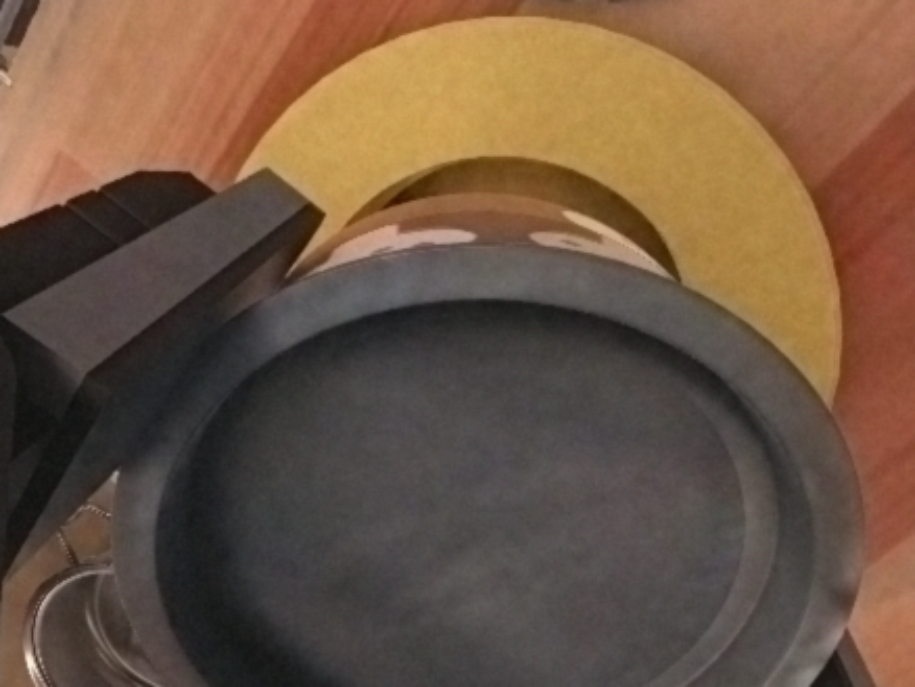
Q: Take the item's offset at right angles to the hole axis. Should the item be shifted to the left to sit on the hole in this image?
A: Yes

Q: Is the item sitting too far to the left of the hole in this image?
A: No

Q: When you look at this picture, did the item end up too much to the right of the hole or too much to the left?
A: right

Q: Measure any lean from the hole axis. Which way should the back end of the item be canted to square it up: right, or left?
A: It should be canted left.

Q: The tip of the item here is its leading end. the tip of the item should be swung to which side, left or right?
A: right

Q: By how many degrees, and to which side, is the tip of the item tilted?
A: 12° to the left

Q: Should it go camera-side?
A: Yes.

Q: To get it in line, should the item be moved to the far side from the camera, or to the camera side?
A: To the camera side, 0.6 mm.

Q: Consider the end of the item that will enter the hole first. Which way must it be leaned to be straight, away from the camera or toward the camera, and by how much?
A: Away from the camera, 6°
